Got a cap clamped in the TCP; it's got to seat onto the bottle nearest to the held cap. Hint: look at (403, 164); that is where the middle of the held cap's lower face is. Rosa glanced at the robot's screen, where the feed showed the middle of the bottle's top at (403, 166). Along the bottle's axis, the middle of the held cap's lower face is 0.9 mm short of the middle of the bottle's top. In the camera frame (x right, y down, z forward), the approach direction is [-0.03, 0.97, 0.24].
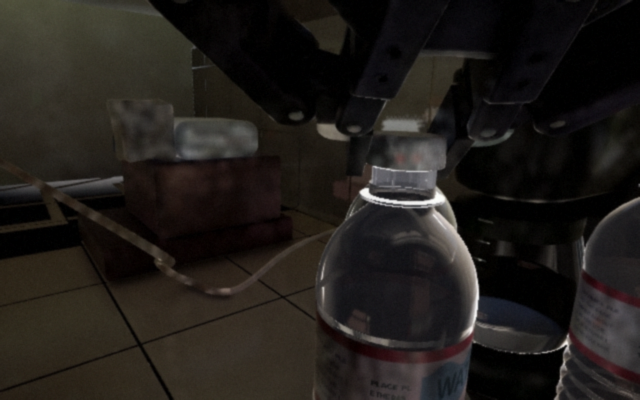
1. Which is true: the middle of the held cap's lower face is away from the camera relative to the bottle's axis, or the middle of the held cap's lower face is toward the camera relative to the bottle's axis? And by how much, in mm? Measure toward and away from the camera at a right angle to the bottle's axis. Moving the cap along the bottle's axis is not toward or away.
Hard to tell from this view: somewhere between 8.0 mm toward and 3.0 mm away. A closer look or another angle would help.

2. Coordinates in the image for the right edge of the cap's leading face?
(444, 167)

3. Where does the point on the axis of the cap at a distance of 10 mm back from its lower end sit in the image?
(406, 137)

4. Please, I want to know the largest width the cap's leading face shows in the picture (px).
81 px

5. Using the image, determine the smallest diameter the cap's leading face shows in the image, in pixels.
12 px

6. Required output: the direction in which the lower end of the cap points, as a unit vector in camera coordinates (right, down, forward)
[-0.04, 0.97, 0.25]

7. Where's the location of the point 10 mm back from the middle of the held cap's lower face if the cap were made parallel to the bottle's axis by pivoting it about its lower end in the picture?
(405, 137)

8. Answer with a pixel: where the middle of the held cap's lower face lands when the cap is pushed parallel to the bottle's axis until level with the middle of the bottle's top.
(403, 166)
